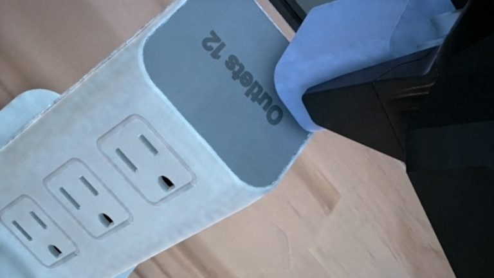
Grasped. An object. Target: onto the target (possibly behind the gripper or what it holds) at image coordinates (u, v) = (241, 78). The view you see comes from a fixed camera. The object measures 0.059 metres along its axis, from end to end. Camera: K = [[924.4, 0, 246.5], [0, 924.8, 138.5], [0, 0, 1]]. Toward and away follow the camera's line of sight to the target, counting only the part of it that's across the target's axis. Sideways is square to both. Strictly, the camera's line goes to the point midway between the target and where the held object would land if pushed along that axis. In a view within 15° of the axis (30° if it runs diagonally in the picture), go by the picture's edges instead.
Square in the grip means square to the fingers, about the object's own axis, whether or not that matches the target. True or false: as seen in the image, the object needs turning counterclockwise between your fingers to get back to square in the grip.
False
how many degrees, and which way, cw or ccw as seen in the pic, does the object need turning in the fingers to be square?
7° cw
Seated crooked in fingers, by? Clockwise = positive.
-7°
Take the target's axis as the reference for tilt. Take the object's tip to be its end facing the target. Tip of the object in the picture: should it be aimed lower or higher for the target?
lower
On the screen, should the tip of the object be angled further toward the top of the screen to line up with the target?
No
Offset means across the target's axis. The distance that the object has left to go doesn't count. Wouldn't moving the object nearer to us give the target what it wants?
Yes
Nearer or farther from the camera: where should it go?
nearer
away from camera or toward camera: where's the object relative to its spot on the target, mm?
away from camera, 25.3 mm
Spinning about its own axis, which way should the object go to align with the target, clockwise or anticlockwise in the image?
It should go clockwise.
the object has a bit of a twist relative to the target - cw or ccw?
ccw
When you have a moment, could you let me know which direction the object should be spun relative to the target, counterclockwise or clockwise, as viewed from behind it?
Clockwise
